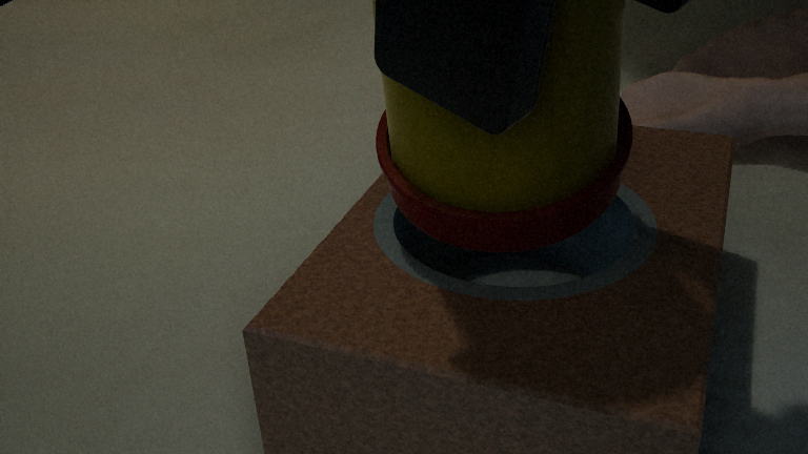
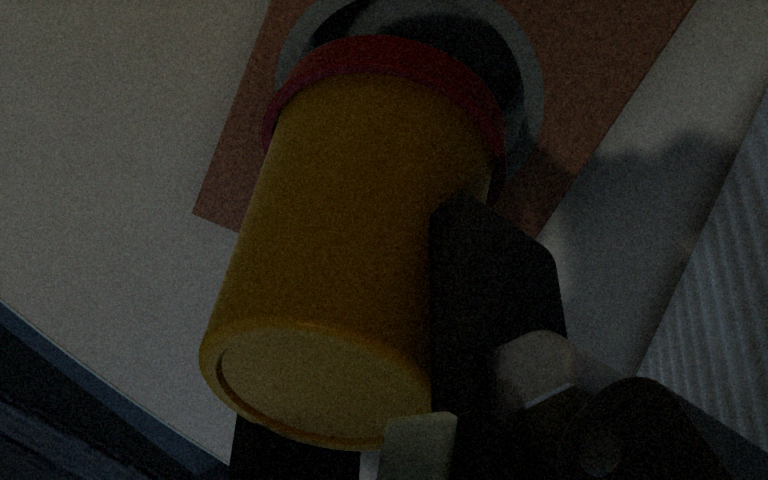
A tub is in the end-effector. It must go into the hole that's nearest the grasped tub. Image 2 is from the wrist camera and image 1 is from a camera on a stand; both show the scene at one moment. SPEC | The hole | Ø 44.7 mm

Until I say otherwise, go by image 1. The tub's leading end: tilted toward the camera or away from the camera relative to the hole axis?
away
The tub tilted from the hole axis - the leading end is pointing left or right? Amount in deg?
right, 2°
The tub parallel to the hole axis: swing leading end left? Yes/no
yes
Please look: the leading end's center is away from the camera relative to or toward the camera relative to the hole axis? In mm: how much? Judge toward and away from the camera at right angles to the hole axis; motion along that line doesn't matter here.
away, 0.3 mm
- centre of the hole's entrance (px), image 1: (512, 218)
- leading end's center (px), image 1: (502, 167)
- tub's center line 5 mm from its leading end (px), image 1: (502, 146)
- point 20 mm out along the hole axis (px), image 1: (515, 119)
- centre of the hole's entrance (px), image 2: (407, 104)
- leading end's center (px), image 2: (391, 125)
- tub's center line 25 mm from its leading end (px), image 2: (363, 227)
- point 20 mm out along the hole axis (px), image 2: (396, 154)
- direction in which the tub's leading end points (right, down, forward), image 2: [0.19, -0.76, 0.62]
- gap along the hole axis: 10.4 mm
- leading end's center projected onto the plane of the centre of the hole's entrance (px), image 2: (397, 100)
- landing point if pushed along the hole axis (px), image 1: (501, 217)
